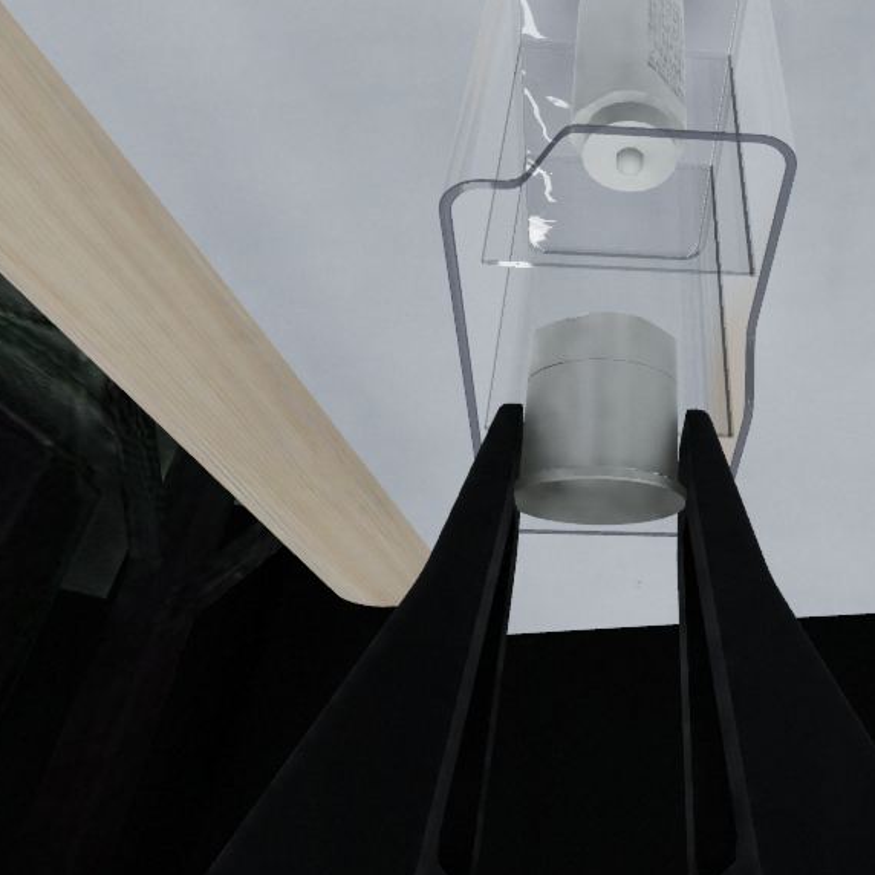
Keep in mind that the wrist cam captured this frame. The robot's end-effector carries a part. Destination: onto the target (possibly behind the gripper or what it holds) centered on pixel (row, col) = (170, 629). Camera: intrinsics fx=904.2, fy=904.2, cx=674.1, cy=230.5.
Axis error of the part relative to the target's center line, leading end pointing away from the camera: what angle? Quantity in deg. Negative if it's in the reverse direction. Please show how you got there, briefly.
Leading end at (604, 344)
20 mm back along its center line: (599, 463)
If it were straight, that would be at (599, 452)
The difference has a component of 13.2 px away from the camera
At about 3.28 px/mm, that's 13.2 / 3.28 = 4.0 mm
Its back end leans asin(4.0 / 20) = 12° that way, so its leading end points toward the camera
Answer: -12
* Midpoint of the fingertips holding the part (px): (603, 423)
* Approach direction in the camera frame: [-0.01, -0.73, 0.68]
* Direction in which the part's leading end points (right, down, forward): [0.00, -0.85, 0.52]
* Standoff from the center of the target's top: 42.3 mm
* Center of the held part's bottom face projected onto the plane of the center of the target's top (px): (613, 169)
